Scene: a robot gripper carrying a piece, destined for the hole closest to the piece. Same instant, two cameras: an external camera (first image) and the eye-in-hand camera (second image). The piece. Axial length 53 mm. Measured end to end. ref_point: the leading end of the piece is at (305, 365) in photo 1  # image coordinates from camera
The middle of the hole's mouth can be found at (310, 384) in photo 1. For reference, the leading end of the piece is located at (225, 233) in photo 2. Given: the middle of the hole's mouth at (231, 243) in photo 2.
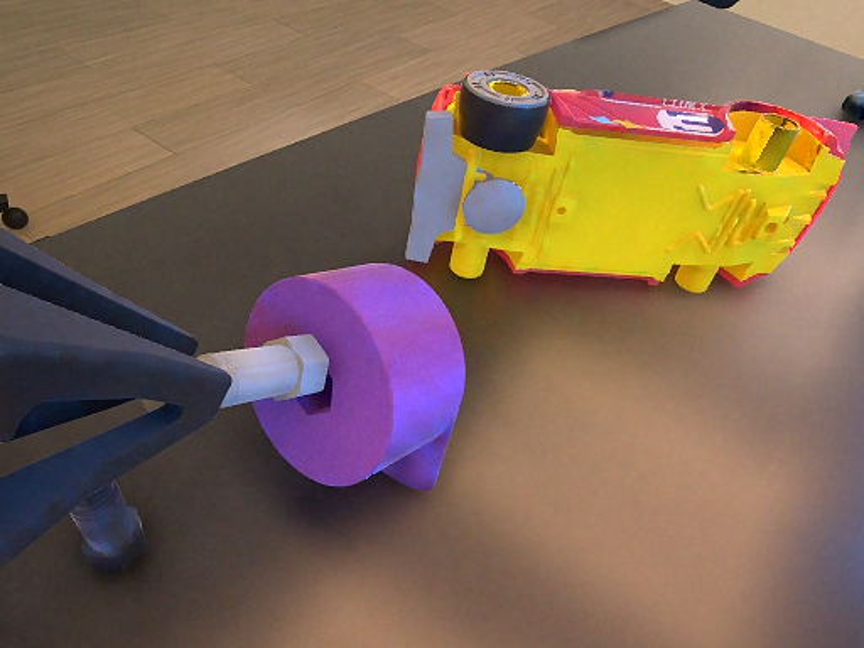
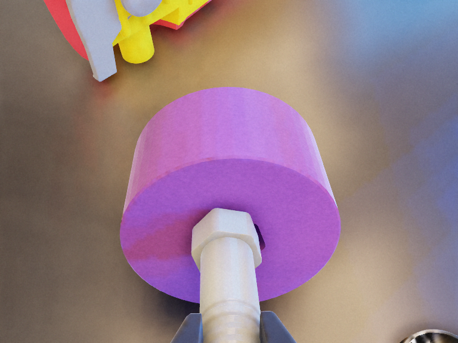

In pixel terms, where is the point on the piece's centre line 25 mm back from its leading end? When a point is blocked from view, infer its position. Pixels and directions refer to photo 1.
(243, 375)
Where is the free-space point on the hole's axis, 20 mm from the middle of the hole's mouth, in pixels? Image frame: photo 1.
(260, 402)
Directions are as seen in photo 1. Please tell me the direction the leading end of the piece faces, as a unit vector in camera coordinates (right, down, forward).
[0.54, -0.07, 0.84]
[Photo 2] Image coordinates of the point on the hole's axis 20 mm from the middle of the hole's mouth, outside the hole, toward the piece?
(234, 295)
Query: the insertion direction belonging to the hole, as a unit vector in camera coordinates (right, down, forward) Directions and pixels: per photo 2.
[-0.05, -0.64, 0.77]
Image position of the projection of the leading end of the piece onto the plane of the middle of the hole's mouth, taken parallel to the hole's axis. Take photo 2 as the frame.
(225, 226)
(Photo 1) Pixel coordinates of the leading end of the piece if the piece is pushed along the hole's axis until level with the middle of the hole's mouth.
(312, 362)
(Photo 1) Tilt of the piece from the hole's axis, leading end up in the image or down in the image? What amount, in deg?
Down, 5.7°
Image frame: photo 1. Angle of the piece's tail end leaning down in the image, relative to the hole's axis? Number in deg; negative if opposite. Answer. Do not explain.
-5.7
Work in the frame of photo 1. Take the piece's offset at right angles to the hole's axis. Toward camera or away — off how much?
4.9 mm toward the camera.
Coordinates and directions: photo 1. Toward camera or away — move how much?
4.9 mm away from the camera.
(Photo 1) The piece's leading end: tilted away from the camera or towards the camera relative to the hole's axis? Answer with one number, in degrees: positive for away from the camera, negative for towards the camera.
6.8
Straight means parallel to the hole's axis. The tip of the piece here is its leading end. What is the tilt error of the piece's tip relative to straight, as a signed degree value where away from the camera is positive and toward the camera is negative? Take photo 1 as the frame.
+6.8°
